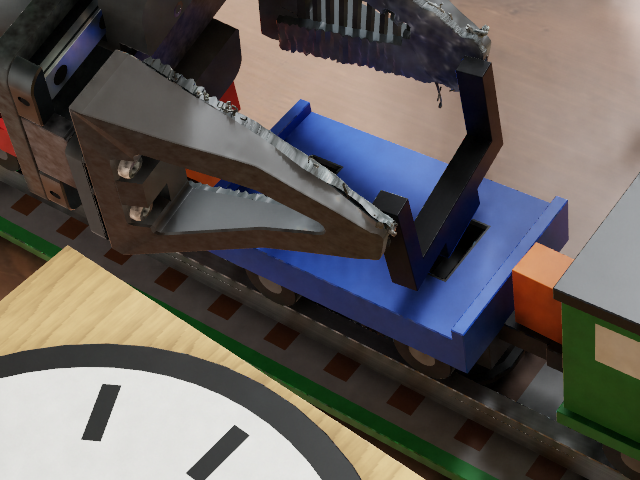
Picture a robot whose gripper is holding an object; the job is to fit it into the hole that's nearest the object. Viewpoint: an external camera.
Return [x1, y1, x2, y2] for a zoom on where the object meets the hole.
[320, 50, 560, 290]
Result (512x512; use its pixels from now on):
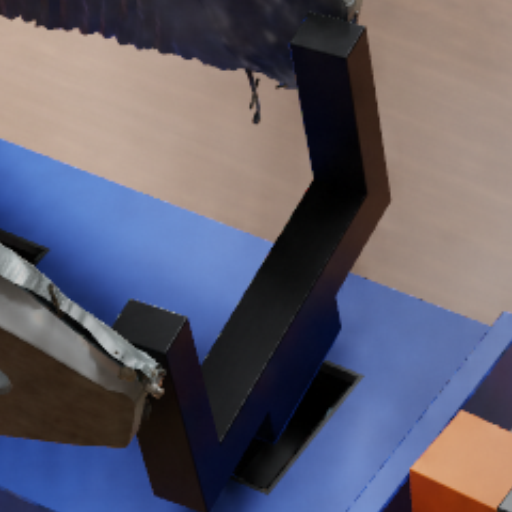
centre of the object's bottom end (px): (284, 384)
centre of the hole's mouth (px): (278, 418)
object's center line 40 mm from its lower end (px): (243, 191)
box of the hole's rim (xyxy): [202, 353, 353, 486]
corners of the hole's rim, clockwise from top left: (291, 353), (353, 378), (265, 486), (202, 459)
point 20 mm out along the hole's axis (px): (266, 313)
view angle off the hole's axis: 42°
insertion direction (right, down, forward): [0.15, 0.67, 0.73]
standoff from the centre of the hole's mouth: 3.9 mm
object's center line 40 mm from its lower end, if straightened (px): (259, 161)
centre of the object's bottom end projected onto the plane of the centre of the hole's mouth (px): (286, 404)
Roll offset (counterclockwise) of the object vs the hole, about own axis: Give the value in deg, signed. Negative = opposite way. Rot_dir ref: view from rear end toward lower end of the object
5
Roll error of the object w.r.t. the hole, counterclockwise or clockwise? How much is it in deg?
counterclockwise, 5°
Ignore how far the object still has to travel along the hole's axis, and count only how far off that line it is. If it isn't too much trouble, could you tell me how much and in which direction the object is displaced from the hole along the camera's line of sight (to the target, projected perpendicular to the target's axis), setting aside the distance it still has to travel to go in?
2.3 mm away from the camera
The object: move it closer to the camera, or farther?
Closer
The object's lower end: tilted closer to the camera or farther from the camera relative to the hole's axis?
farther
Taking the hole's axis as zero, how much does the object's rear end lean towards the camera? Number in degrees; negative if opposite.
7
